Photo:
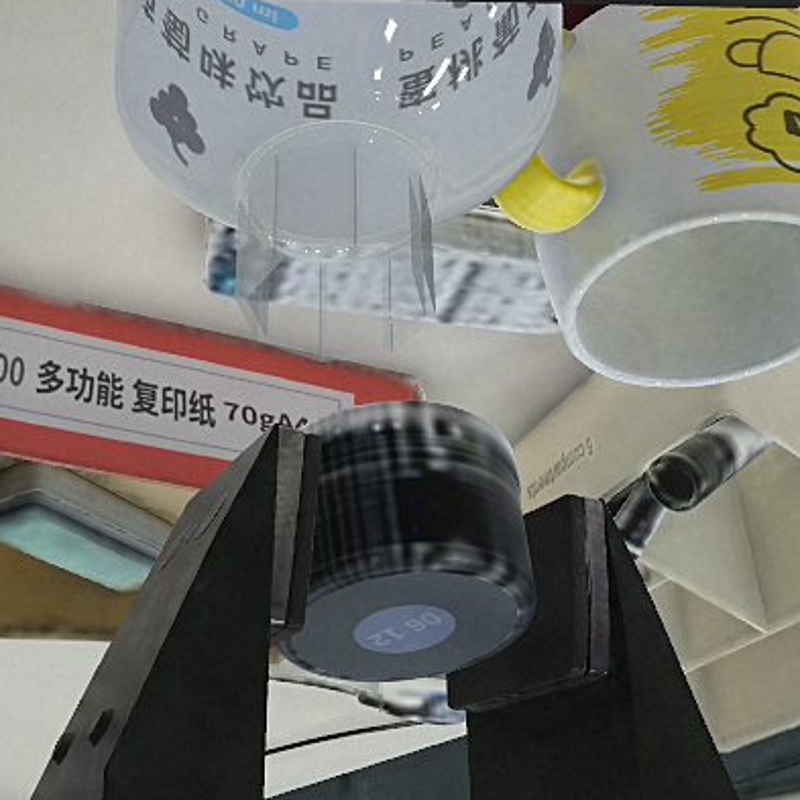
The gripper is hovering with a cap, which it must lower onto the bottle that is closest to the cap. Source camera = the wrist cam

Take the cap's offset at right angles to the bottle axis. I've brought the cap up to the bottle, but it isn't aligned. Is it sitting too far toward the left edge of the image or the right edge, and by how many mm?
The right edge, 5.6 mm
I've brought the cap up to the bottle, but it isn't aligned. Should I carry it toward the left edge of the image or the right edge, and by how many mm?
The left edge, 5.6 mm
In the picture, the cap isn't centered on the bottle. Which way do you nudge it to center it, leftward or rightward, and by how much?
Leftward, 5.6 mm
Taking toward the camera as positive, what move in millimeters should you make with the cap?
1.7 mm
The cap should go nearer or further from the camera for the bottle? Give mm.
Nearer, 1.7 mm.
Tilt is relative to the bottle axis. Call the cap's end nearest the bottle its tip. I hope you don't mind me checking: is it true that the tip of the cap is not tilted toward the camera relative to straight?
Yes
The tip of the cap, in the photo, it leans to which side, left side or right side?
left
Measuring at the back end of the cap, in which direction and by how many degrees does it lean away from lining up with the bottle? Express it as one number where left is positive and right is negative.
-5.0°
